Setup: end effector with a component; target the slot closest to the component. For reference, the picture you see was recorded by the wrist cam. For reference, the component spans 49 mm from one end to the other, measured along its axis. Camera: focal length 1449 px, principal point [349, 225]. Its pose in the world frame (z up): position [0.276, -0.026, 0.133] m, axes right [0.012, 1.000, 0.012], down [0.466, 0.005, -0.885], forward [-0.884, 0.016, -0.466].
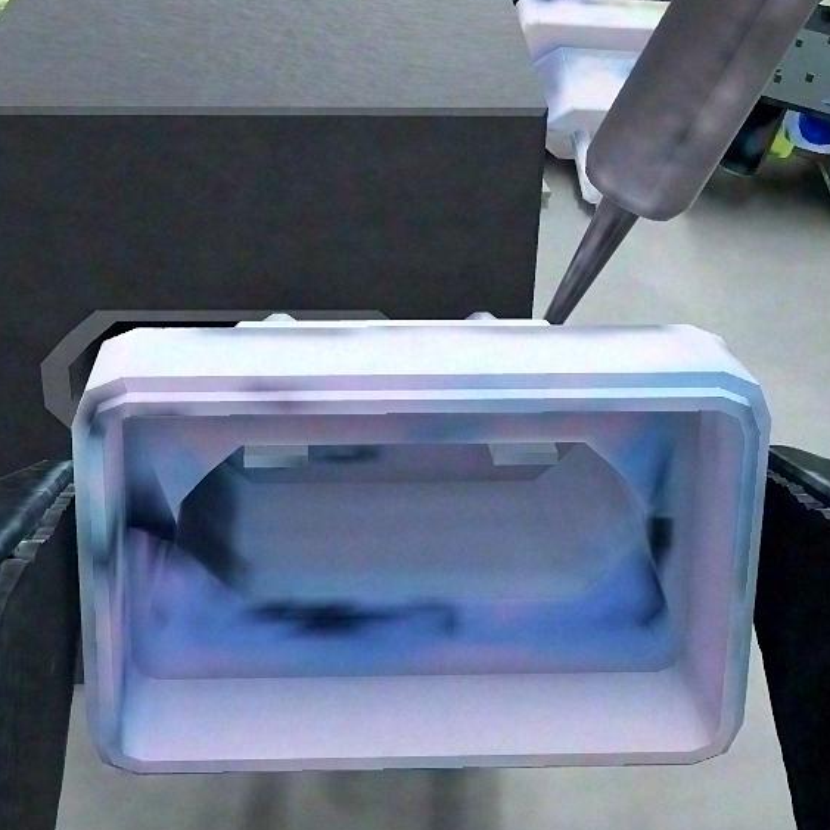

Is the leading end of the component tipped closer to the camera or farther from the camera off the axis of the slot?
farther

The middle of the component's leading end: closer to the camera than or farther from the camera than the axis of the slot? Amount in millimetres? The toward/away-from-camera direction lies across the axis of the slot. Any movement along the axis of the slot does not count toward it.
closer, 16.4 mm

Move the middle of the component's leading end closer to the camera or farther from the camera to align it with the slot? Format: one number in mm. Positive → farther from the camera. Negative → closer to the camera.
16.4

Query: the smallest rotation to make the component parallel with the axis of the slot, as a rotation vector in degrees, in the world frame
[0, 12, -1]

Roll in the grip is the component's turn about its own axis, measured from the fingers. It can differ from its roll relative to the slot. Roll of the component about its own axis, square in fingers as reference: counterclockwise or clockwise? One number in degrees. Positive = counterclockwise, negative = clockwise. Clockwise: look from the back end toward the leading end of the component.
2

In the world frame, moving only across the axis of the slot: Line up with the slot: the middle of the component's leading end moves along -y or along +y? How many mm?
-y, 14.3 mm

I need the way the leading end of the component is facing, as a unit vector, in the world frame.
[-0.98, -0.02, -0.21]

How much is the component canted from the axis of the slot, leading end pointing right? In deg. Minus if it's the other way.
-1

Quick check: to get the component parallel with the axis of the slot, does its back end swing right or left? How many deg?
left, 1 deg
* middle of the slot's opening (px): [240, 385]
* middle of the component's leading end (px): [379, 326]
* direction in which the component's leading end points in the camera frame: [-0.04, -0.27, 0.96]
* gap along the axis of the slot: 13.6 mm
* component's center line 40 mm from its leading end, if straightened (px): [396, 626]
